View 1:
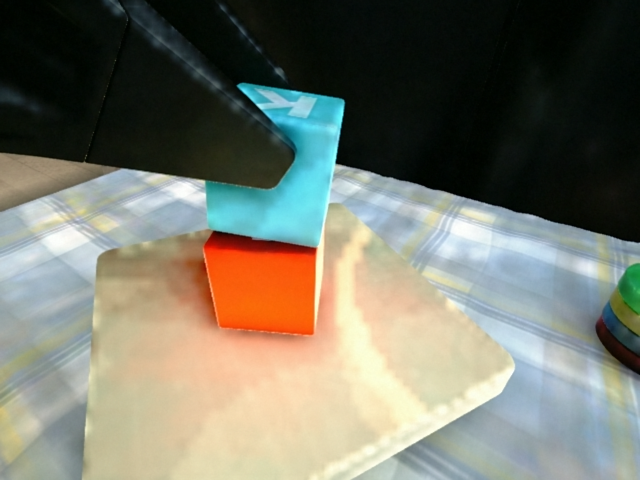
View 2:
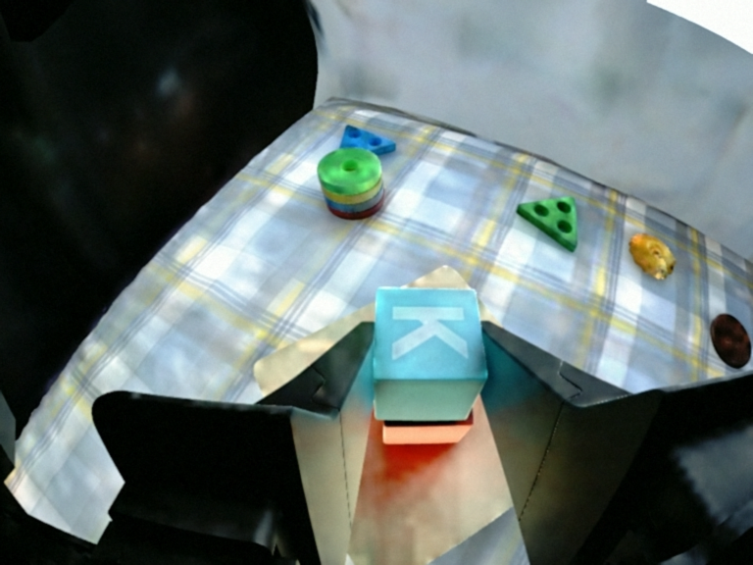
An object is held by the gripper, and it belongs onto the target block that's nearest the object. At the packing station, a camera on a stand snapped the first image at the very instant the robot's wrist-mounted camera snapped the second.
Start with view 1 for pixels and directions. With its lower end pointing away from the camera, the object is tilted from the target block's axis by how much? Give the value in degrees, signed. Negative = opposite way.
+2
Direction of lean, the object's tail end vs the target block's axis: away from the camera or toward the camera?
Toward
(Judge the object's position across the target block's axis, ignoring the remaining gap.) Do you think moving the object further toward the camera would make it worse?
No
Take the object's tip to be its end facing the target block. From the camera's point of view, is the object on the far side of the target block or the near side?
The far side
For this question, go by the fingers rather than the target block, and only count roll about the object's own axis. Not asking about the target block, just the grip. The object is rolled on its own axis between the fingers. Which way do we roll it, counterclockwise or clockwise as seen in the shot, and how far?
Counterclockwise, 2°
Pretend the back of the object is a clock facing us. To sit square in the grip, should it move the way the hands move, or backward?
It should move backward, 2°.
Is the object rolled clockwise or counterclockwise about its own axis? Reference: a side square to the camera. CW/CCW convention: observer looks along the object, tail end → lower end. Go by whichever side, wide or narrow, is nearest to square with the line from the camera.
Clockwise
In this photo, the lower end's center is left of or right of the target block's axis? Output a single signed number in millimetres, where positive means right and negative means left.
+1.6
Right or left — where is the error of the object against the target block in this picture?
Right
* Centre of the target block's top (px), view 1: [270, 221]
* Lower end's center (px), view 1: [275, 212]
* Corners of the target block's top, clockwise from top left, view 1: [234, 194], [325, 200], [317, 255], [200, 247]
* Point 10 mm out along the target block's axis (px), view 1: [268, 189]
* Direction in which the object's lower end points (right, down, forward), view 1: [-0.13, 0.81, 0.57]
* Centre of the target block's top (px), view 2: [428, 384]
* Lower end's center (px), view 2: [420, 380]
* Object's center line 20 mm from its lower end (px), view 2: [425, 349]
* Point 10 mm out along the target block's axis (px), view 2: [431, 373]
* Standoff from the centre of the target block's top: 1.5 mm
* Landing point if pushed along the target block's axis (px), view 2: [419, 381]
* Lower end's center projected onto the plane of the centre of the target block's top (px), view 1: [275, 216]
